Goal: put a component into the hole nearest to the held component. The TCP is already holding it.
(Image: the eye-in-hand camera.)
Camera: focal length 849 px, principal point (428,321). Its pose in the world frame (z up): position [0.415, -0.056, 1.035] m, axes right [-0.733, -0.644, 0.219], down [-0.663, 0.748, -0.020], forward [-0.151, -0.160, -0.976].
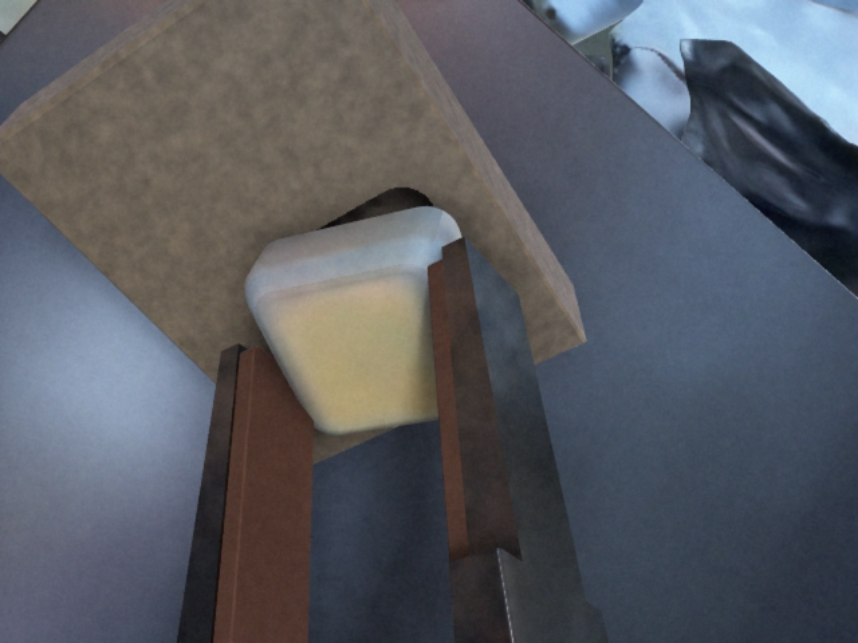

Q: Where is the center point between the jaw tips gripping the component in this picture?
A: (366,328)
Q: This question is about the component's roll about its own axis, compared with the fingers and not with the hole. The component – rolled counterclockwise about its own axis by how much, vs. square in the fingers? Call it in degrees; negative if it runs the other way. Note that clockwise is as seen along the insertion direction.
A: -14
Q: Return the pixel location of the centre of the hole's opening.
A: (381,304)
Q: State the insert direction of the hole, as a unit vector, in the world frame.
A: [0.28, -0.58, -0.76]
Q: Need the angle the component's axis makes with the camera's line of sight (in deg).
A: 36°
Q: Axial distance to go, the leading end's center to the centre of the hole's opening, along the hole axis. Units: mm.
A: 3.7 mm
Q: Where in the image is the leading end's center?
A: (383,308)
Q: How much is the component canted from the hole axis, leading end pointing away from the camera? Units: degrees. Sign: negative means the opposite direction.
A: 2
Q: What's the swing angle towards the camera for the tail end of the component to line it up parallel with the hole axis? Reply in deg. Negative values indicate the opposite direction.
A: -2
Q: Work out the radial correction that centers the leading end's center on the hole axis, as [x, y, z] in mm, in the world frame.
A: [-0.6, 1.3, -1.2]
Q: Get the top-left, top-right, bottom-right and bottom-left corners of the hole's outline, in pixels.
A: (233,275), (412,175), (521,331), (355,409)
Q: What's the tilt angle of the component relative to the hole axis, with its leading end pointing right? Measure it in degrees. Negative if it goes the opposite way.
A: 8
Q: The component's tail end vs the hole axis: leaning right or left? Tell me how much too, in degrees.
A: left, 8°
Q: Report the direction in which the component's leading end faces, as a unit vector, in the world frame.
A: [0.15, -0.64, -0.75]
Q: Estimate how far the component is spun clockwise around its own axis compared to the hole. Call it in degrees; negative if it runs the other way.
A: 14
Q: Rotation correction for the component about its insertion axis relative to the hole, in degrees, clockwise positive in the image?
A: -14
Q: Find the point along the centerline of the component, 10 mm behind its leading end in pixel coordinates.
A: (371,344)
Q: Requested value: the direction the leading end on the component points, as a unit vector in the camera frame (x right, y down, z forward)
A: [0.14, -0.57, 0.81]
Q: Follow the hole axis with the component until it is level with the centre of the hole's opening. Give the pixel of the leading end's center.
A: (384,295)
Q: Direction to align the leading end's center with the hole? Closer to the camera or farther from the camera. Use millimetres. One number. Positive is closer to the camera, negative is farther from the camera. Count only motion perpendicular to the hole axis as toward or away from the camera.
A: -1.8
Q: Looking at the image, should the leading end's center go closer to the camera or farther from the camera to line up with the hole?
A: farther
